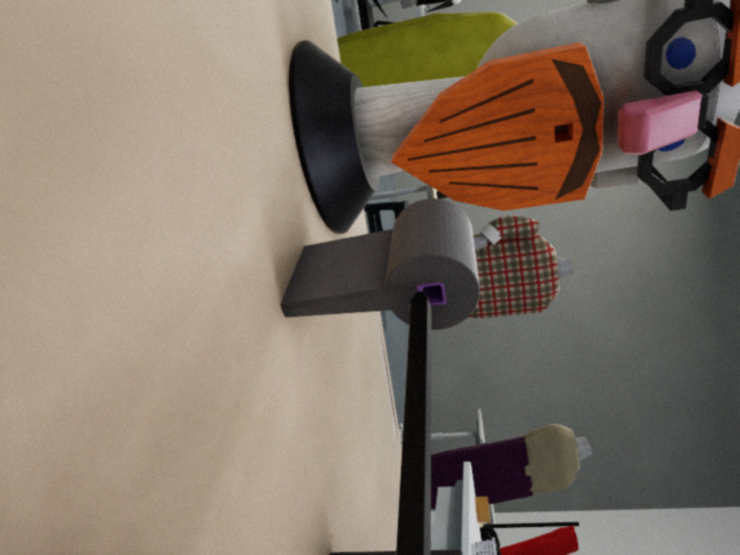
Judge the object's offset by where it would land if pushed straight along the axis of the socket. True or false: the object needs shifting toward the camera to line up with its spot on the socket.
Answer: False
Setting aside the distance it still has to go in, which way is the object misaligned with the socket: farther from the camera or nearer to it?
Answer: Nearer
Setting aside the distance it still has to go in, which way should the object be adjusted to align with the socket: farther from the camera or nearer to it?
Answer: Farther
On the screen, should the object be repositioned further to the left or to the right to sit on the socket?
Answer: It should be repositioned further to the right.
